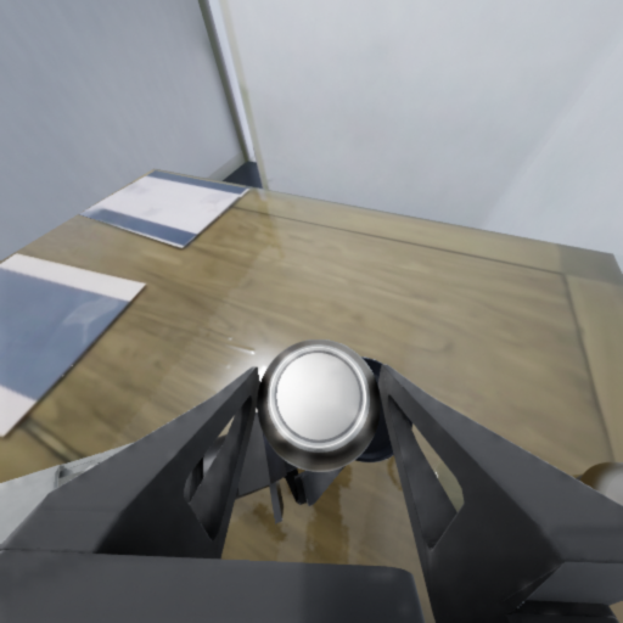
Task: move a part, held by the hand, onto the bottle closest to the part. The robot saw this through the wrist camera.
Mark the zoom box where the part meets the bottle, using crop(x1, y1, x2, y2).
crop(190, 270, 460, 540)
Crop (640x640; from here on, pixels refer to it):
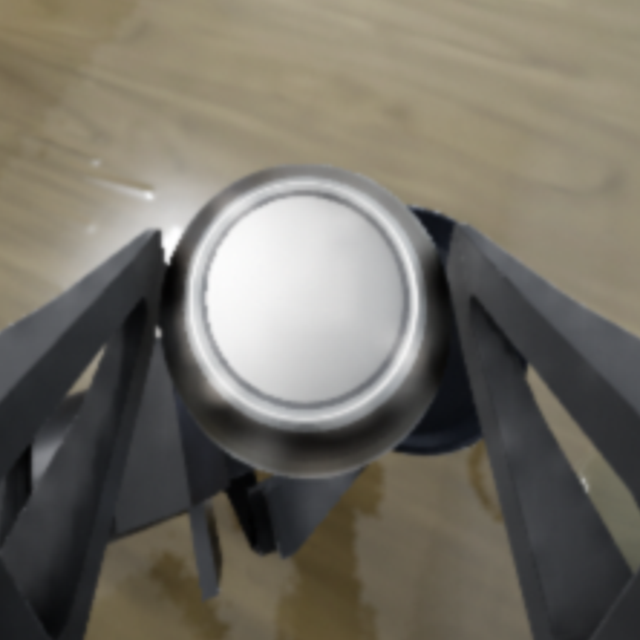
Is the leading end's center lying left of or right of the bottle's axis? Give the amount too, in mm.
Left, 26 mm
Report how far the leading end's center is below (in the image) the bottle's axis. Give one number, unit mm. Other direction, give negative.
0
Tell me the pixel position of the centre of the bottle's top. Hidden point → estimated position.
(408, 314)
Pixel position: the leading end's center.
(304, 300)
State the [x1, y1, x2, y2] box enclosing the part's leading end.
[163, 173, 448, 476]
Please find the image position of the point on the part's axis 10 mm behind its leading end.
(304, 290)
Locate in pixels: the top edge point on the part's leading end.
(302, 172)
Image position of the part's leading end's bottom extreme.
(307, 478)
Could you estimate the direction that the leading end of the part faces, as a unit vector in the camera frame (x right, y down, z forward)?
[0.04, 0.56, 0.83]
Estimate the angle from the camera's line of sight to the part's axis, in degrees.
12°
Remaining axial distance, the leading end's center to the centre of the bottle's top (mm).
Unclear from nearly end-on: probably 16 to 31 mm. A side view would help.
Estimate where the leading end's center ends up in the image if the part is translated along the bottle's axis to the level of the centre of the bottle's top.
(306, 315)
